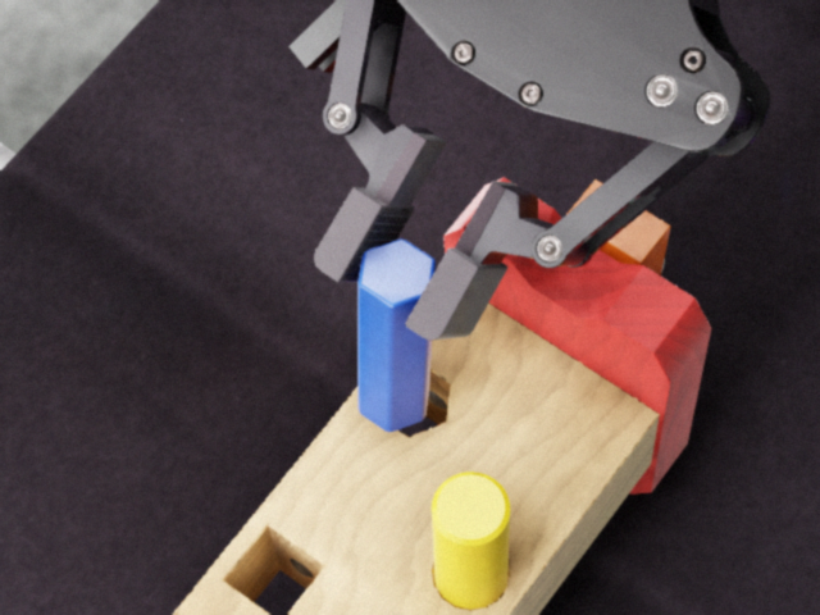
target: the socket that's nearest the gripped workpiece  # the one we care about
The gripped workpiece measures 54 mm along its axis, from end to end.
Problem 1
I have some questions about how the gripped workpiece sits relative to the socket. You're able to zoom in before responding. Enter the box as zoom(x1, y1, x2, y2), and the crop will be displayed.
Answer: zoom(230, 260, 480, 510)
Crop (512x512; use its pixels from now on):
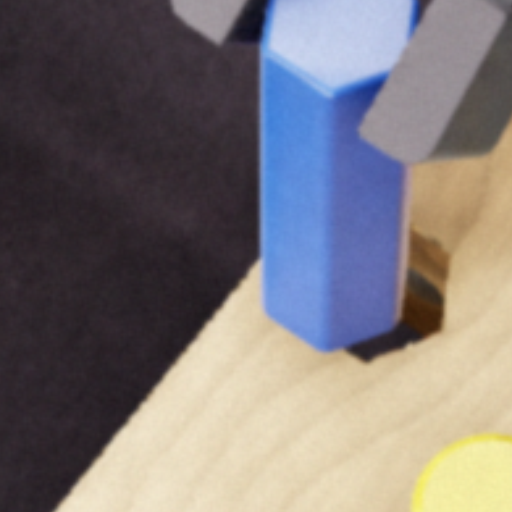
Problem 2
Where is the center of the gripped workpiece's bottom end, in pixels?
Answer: x=334, y=288
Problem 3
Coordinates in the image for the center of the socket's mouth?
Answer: x=374, y=283
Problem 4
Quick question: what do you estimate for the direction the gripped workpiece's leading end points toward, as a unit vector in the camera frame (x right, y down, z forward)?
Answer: [-0.02, 0.52, 0.86]
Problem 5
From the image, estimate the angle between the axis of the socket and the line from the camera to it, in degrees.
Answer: 23
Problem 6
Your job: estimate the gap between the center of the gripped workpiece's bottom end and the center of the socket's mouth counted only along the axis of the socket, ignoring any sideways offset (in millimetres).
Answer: 2.2
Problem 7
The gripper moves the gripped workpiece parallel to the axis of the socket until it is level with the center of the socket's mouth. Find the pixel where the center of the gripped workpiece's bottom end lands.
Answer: x=335, y=296
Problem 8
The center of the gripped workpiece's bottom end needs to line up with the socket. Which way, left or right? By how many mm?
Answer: 4.3 mm right
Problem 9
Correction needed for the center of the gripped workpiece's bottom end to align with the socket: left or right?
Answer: Right
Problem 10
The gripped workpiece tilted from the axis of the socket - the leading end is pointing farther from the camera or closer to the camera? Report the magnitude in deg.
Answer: 5° closer
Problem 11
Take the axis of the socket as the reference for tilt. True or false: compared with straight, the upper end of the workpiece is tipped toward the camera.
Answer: False
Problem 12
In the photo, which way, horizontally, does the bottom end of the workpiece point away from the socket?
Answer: Left
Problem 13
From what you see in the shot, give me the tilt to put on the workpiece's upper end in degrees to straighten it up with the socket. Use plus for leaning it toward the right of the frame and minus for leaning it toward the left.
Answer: -3°
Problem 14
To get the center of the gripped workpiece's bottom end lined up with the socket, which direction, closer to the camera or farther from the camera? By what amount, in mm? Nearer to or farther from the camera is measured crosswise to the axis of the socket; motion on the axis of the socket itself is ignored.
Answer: 1.1 mm farther
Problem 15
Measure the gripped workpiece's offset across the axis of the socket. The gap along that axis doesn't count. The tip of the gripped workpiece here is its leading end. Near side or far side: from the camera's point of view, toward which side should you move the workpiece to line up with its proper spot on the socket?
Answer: Far side
